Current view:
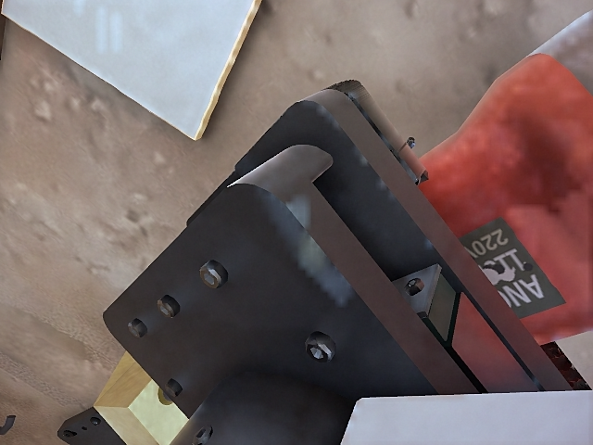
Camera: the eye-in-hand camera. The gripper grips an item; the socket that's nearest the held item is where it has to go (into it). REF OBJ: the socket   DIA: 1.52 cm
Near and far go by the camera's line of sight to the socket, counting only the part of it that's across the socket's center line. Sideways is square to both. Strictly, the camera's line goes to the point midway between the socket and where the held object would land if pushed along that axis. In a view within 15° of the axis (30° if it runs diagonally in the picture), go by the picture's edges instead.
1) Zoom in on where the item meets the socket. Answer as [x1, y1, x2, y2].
[110, 340, 210, 440]
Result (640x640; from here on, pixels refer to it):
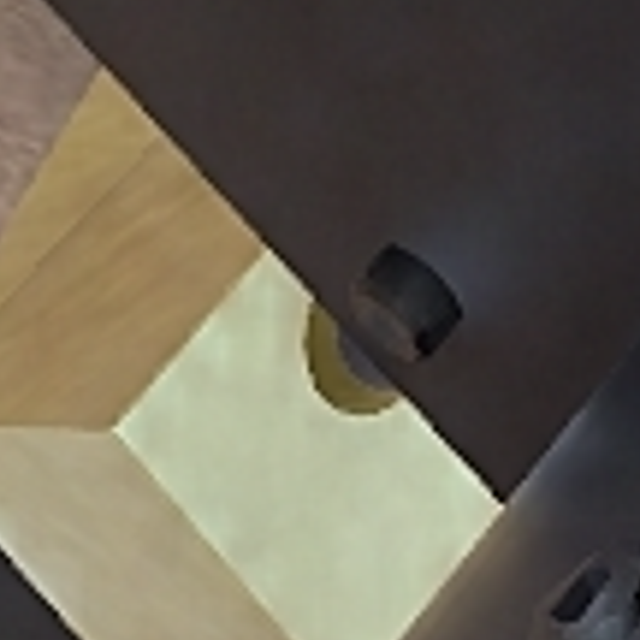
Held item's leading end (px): x=391, y=326
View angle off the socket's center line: 36°
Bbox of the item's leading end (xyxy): [330, 259, 449, 395]
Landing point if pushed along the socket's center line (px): x=378, y=326
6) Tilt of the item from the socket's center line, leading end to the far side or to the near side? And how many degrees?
Far side, 11°
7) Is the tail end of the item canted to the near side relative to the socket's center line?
Yes
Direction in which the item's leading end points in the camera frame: [-0.67, 0.50, 0.55]
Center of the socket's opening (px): x=375, y=326
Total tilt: 17°
